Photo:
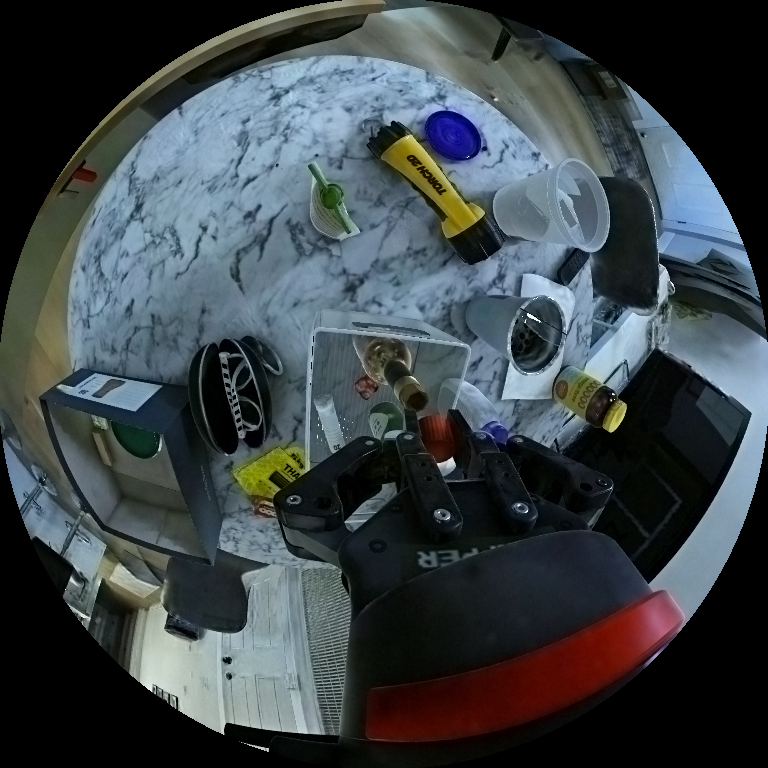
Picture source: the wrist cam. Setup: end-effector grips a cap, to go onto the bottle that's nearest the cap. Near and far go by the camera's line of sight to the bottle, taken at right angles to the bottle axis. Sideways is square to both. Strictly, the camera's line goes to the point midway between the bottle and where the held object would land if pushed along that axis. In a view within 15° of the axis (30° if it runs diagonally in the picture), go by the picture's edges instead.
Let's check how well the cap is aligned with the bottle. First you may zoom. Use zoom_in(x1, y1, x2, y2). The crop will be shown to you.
zoom_in(370, 380, 470, 480)
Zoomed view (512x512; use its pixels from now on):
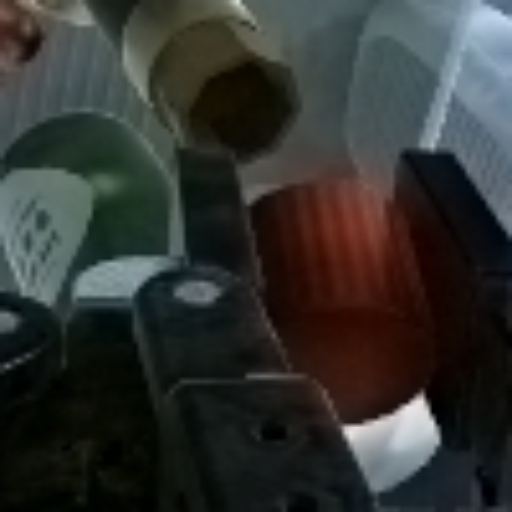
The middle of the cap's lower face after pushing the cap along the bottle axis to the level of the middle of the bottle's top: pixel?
(230, 119)
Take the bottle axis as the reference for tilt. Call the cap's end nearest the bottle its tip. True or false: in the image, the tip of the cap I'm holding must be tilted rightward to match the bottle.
False
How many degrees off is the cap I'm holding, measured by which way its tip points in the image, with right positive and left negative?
17°
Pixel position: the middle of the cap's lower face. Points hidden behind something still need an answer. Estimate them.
(315, 245)
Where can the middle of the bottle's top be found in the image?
(239, 112)
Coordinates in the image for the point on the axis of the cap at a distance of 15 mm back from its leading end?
(332, 340)
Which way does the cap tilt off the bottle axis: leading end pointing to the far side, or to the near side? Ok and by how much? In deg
Near side, 3 degrees
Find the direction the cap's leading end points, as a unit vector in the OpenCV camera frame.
[0.00, -0.61, 0.79]
